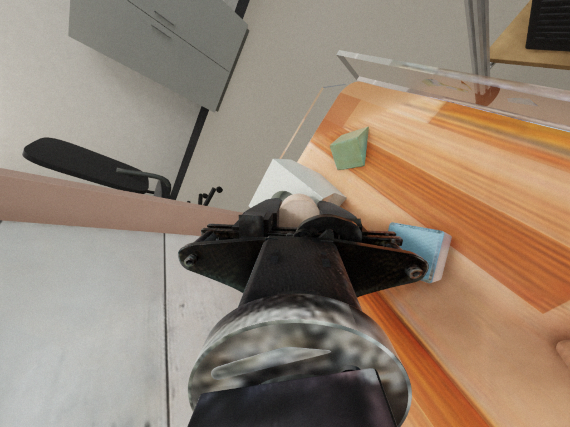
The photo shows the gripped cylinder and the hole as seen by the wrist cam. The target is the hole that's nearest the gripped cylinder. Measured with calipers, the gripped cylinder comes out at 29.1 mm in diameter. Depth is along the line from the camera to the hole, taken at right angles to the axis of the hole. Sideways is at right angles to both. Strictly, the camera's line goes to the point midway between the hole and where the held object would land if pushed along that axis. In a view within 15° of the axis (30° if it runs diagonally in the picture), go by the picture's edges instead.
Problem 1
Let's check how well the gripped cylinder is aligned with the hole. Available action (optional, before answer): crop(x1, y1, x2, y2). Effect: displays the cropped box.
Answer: crop(260, 150, 400, 290)
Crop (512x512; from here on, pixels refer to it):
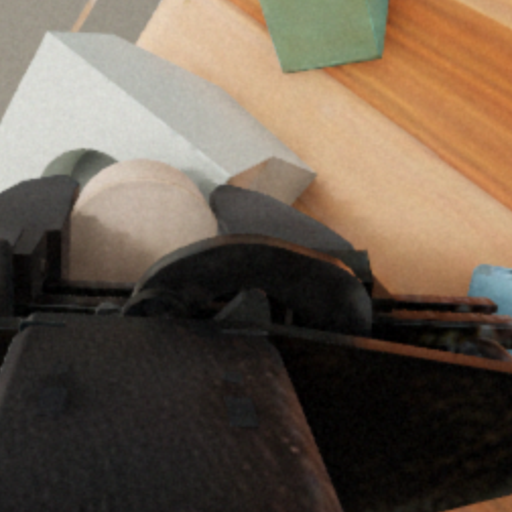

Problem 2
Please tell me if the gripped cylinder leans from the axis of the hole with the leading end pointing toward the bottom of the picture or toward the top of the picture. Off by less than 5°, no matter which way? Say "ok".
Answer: up

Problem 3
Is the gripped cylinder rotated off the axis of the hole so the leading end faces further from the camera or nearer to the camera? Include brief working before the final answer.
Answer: Leading end at (140, 227)
30 mm back along its center line: (141, 263)
If it were straight, that would be at (68, 264)
The difference has a component of 58.3 px nearer to the camera
At about 4.93 px/mm, that's 58.3 / 4.93 = 11.8 mm
Its tail end leans asin(11.8 / 30) = 23° that way, so its leading end points further from the camera
=> further

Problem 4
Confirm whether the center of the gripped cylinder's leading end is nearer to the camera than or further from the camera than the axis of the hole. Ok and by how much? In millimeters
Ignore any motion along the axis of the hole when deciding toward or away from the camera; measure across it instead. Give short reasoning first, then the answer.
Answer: Leading end at (140, 227), hole at (87, 211)
Gap along the axis ≈ 9.1 mm
Pushed straight in, it lands at (157, 218)
Its miss has a component of 61.2 px nearer to the camera
Scale that way ≈ 3.81 px/mm
Offset = 61.2 / 3.81 = 16.1 mm
=> nearer, 16.1 mm
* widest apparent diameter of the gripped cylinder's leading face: 138 px
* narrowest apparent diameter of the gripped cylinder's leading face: 134 px
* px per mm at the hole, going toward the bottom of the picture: 4.2
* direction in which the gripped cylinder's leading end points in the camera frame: [0.06, -0.21, 0.98]
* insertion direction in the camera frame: [0.48, -0.22, 0.85]
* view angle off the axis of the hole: 32°
